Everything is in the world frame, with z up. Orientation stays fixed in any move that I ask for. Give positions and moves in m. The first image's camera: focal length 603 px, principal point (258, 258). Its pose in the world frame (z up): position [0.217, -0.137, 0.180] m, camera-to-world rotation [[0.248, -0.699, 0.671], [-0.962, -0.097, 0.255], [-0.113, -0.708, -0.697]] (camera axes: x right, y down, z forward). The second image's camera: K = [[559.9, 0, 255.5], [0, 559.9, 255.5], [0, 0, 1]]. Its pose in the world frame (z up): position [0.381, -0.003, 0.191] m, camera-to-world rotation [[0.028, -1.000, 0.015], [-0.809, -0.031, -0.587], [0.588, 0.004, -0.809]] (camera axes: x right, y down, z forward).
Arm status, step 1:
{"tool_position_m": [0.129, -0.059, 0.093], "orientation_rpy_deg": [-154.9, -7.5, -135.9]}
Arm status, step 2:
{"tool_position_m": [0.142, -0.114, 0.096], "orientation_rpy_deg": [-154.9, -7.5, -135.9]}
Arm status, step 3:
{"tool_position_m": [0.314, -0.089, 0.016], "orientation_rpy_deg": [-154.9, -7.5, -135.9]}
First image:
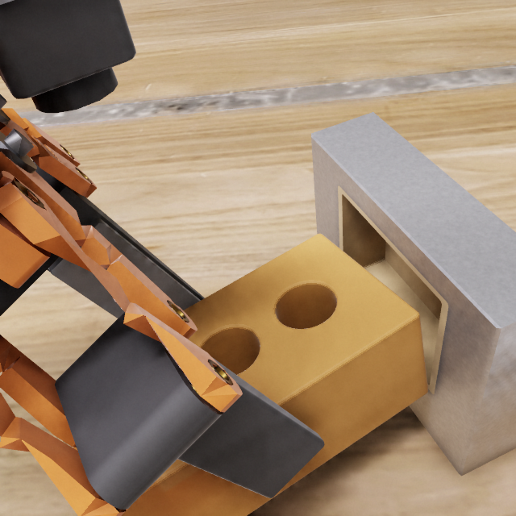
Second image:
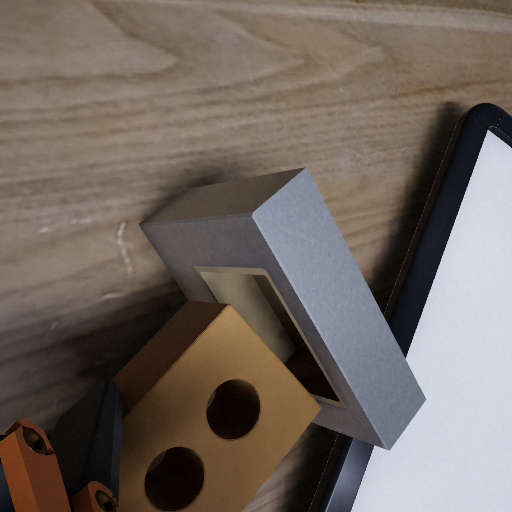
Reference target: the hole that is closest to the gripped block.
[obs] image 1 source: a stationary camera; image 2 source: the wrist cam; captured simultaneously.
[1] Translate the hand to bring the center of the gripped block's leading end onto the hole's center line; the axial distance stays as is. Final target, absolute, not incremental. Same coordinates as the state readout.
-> [0.316, -0.087, 0.020]
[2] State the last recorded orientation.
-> [-154.9, -7.5, -135.9]
